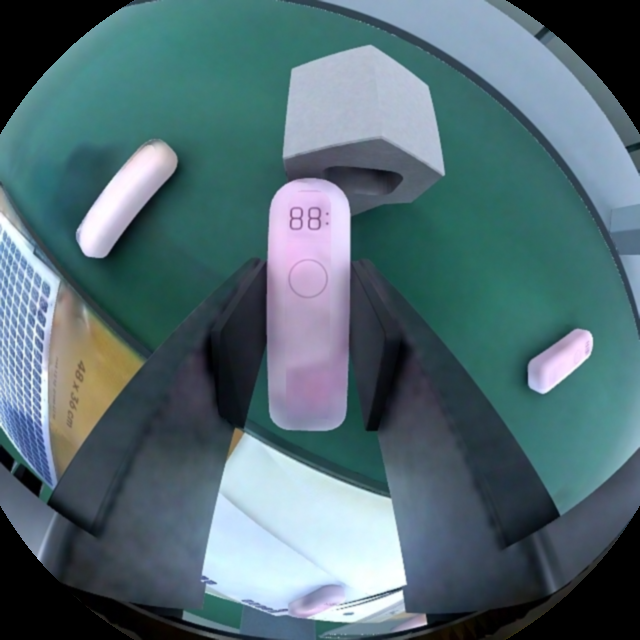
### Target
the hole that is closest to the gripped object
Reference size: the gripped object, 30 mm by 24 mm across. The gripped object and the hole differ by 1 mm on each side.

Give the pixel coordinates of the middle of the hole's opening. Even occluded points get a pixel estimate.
[360, 182]
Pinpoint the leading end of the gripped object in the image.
[310, 185]
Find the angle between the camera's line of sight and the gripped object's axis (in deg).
64
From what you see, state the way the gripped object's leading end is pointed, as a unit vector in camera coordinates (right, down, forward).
[0.01, -1.00, -0.07]
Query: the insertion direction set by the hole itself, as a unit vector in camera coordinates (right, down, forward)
[0.02, -0.99, -0.11]
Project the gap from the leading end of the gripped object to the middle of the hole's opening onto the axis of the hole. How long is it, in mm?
2.1 mm
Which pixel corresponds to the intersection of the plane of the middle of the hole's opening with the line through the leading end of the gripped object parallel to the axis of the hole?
[310, 181]
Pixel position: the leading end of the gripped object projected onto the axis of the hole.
[360, 186]
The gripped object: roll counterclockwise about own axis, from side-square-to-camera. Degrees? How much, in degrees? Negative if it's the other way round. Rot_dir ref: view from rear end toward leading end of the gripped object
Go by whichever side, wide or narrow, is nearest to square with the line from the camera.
1
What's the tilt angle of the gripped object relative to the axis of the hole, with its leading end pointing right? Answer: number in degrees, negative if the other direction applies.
-1
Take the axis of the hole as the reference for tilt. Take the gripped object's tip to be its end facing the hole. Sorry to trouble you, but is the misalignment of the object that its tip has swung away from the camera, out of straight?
Yes
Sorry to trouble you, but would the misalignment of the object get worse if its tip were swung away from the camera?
Yes
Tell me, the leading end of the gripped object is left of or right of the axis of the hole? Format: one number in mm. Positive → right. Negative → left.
-19.8
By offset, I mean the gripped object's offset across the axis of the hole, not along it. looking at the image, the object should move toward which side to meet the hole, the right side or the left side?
the right side
